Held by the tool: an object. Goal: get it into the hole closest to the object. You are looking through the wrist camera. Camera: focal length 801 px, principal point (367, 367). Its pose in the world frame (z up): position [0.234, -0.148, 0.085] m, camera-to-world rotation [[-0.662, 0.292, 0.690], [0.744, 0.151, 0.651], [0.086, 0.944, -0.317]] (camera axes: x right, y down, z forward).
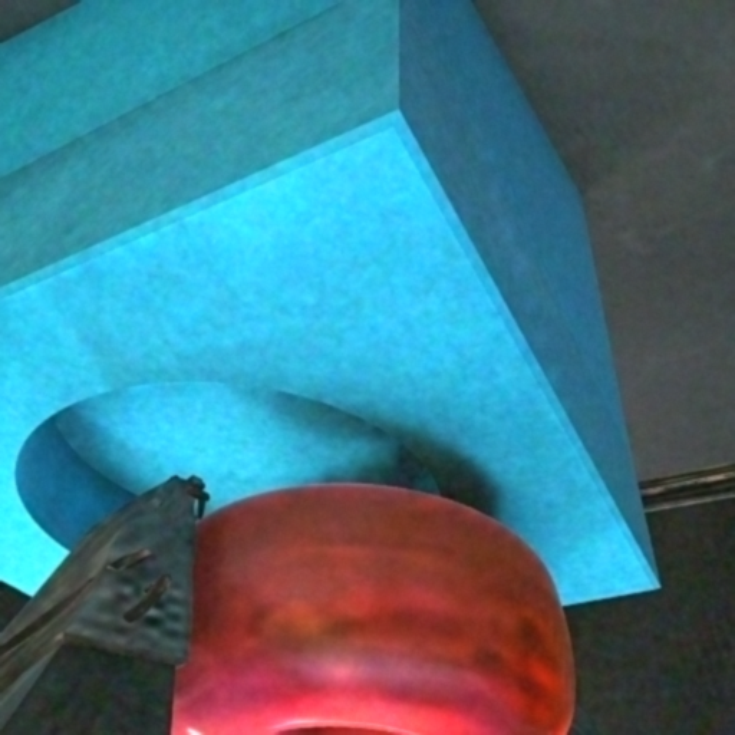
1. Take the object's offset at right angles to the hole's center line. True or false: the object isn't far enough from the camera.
False
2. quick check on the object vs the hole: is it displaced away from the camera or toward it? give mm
away from the camera, 1.9 mm
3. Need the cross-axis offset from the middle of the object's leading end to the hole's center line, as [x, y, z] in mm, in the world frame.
[9.6, -16.0, -3.5]
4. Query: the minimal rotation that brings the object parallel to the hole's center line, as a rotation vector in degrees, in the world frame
[-1, 1, 0]
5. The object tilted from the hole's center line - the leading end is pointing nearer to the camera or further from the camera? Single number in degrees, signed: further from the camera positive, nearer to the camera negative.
1
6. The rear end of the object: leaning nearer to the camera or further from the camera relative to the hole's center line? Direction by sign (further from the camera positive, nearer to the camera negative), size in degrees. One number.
-1
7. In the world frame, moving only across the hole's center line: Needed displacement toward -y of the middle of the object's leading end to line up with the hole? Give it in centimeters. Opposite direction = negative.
1.60
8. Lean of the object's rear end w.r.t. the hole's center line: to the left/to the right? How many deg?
1° left
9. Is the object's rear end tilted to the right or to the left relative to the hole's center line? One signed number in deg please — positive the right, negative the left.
-1
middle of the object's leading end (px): (356, 572)
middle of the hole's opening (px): (233, 514)
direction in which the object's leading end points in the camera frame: [0.04, -0.74, 0.67]
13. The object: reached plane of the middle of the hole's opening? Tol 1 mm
no
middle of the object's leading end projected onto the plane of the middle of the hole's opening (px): (357, 530)
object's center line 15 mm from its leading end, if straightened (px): (352, 675)
